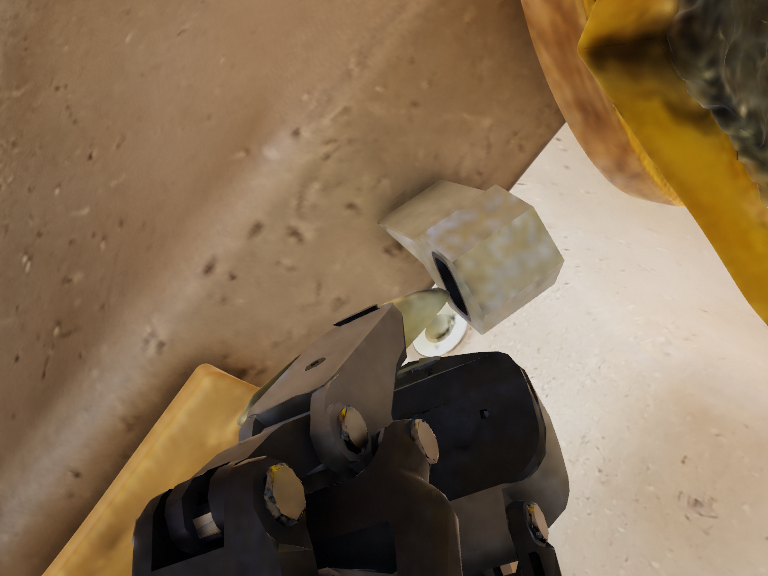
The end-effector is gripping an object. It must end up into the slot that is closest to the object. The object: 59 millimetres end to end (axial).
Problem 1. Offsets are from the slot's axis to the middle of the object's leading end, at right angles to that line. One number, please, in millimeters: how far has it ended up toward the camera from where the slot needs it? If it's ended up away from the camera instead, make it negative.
-2 mm
